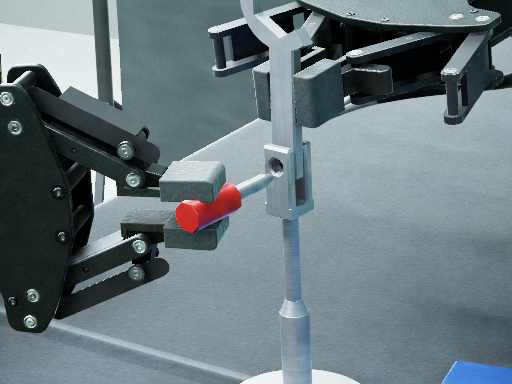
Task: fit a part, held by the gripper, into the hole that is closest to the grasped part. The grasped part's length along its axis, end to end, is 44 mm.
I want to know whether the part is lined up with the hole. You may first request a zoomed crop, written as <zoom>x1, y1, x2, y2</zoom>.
<zoom>210, 120, 320, 230</zoom>
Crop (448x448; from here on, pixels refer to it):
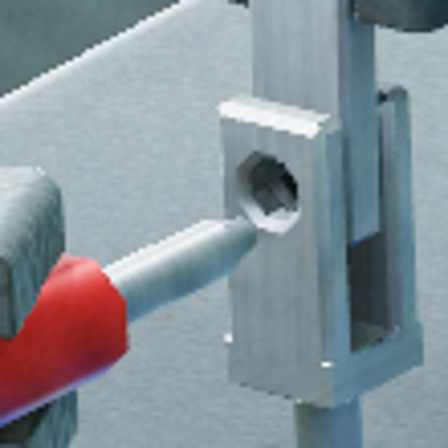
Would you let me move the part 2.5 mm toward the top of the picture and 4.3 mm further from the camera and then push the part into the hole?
Not yet. Swing the part's back end 2° further from the camera, pivoting on its leading end. Then make that move, and push it straight in.
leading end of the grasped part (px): (247, 233)
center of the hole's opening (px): (269, 191)
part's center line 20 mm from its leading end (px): (96, 306)
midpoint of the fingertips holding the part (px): (63, 351)
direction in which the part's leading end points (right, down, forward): [0.63, -0.31, 0.72]
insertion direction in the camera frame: [0.66, -0.30, 0.69]
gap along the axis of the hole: 8.6 mm
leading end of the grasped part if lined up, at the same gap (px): (203, 221)
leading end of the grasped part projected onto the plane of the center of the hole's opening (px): (313, 203)
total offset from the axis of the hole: 4.9 mm
